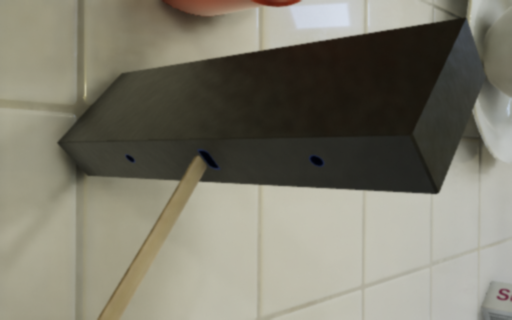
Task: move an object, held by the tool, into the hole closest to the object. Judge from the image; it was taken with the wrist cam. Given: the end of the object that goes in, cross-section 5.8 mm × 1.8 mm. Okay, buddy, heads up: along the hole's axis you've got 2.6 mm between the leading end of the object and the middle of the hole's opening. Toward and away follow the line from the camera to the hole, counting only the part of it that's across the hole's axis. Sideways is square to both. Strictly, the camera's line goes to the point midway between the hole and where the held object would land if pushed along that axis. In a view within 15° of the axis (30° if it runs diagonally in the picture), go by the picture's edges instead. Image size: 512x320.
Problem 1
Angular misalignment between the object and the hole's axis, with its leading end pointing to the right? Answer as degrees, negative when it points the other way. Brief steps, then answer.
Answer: Leading end at (201, 160)
50 mm back along its center line: (112, 303)
If it were straight, that would be at (100, 300)
The difference has a component of 11.0 px to the right
At about 3.95 px/mm, that's 11.0 / 3.95 = 2.8 mm
Its tail end leans asin(2.8 / 50) = 3° that way, so its leading end points to the left
Answer: -3
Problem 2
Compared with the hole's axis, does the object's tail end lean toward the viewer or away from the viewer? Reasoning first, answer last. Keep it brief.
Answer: Leading end at (201, 160)
50 mm back along its center line: (112, 303)
If it were straight, that would be at (100, 300)
The difference has a component of 3.5 px toward the viewer
At about 0.8 px/mm, that's 3.5 / 0.8 = 4.4 mm
Its tail end leans asin(4.4 / 50) = 5° that way, so its leading end points away from the viewer
Answer: Toward
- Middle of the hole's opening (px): (208, 159)
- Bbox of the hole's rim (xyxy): [199, 150, 218, 168]
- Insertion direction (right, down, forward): [0.47, -0.72, 0.51]
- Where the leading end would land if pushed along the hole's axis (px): (205, 154)
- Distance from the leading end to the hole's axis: 2.2 mm
